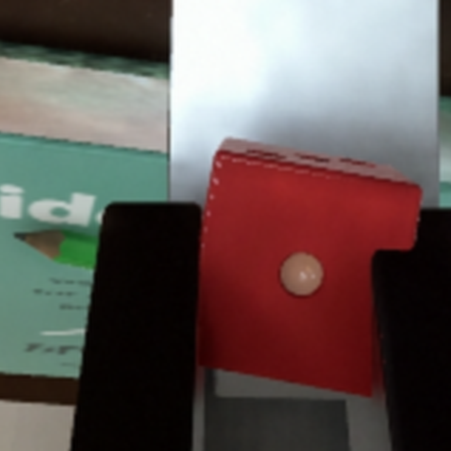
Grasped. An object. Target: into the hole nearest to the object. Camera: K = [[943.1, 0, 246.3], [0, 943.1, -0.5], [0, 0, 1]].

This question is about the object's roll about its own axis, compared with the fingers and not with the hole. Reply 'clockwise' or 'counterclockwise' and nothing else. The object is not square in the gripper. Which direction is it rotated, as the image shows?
clockwise
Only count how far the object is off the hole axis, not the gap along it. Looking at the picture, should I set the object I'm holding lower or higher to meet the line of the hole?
lower
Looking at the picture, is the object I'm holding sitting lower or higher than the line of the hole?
higher
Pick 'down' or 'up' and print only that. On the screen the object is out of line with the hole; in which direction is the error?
up
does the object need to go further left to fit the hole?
no
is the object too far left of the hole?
yes
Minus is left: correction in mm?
0.9 mm
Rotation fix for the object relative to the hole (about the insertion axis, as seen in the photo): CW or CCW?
CCW
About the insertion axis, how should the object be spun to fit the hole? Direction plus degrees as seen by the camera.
CCW 9°
